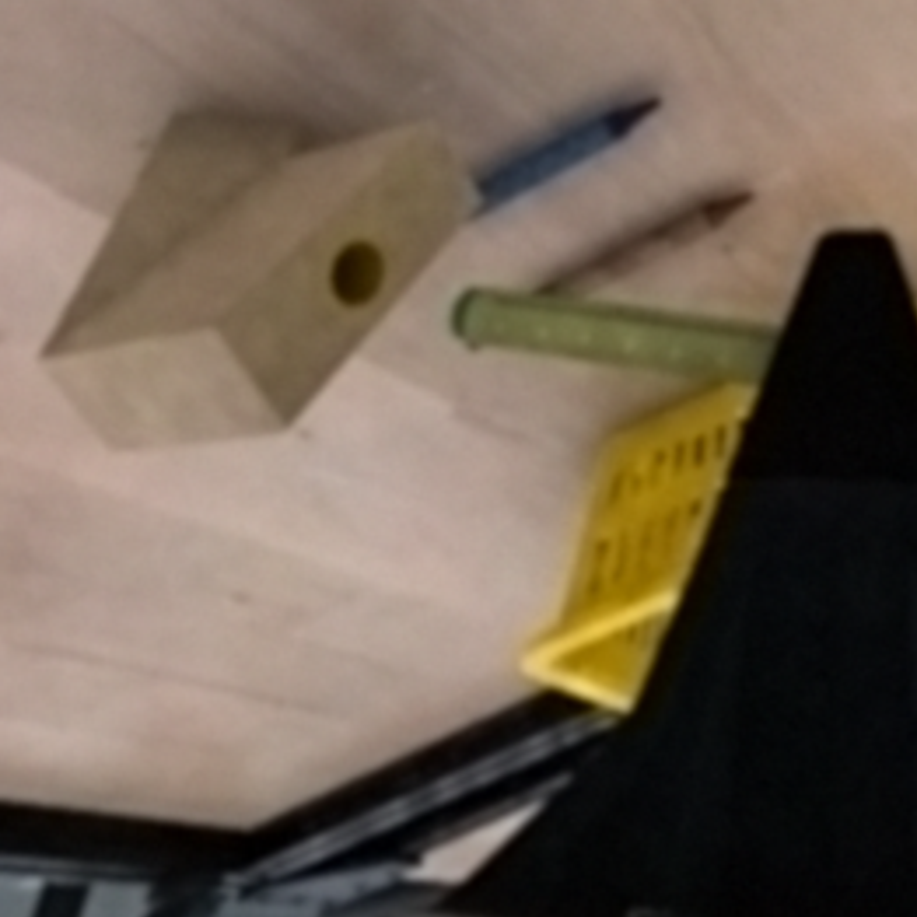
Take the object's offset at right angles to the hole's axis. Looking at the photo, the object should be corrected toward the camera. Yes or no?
No
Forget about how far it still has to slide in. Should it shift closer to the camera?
No
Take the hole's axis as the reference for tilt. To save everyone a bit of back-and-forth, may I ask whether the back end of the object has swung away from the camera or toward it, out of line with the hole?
Away
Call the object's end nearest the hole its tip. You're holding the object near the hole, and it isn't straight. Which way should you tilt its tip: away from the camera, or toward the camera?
away
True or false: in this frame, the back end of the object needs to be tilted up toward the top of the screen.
True
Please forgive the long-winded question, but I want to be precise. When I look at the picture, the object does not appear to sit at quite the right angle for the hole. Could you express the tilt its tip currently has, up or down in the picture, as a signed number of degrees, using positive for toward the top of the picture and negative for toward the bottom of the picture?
+14°
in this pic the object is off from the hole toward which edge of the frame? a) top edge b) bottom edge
b
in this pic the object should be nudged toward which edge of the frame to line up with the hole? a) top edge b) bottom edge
a
